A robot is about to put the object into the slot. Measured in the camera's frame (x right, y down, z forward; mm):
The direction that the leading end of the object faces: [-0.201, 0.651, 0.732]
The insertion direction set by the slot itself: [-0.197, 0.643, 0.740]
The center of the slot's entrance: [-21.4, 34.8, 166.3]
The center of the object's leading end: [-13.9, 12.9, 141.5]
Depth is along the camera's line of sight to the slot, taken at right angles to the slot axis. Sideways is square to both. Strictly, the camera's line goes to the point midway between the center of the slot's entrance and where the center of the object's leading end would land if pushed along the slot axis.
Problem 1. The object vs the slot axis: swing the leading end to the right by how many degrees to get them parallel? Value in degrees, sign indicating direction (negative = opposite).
0
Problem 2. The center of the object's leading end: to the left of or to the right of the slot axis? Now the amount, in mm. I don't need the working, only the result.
0.8 mm right
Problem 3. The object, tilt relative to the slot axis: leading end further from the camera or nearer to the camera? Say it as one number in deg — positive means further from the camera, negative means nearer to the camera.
-1
